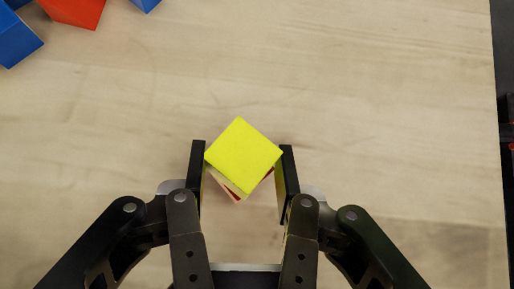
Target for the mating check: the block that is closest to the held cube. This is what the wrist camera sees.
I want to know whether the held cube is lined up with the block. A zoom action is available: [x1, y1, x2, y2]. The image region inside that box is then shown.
[180, 90, 300, 210]
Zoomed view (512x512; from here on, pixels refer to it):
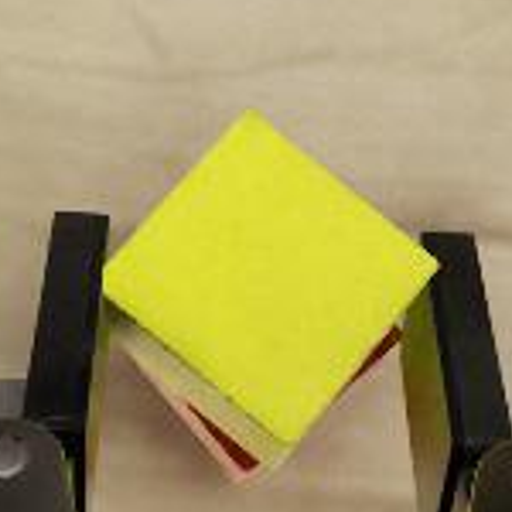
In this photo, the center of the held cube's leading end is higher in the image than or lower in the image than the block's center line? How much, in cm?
Lower, 0.02 cm
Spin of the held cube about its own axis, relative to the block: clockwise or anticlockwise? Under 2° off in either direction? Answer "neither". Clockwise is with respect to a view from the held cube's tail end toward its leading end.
Anticlockwise
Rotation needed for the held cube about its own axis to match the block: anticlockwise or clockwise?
Clockwise
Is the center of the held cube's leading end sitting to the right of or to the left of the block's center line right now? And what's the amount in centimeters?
Left, 0.04 cm
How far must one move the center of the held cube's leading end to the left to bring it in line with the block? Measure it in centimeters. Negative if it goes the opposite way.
-0.04
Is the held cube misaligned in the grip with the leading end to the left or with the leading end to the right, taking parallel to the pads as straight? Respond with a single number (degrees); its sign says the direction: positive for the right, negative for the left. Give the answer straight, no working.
0
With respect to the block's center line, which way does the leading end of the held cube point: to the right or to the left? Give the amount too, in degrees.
0°
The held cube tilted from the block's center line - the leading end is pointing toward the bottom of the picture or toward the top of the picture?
Down
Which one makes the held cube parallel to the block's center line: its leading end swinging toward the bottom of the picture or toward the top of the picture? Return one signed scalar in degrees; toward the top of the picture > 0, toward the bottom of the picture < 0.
2
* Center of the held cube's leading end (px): (254, 321)
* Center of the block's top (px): (256, 320)
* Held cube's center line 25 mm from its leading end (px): (265, 280)
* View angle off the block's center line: 9°
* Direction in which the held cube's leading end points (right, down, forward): [-0.10, 0.26, 0.96]
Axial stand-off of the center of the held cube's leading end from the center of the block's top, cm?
Can't tell exactly when looking along the axis: about 0.00 to 0.50 cm. A side view would settle it.
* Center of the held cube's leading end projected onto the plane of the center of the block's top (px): (254, 322)
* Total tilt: 2°
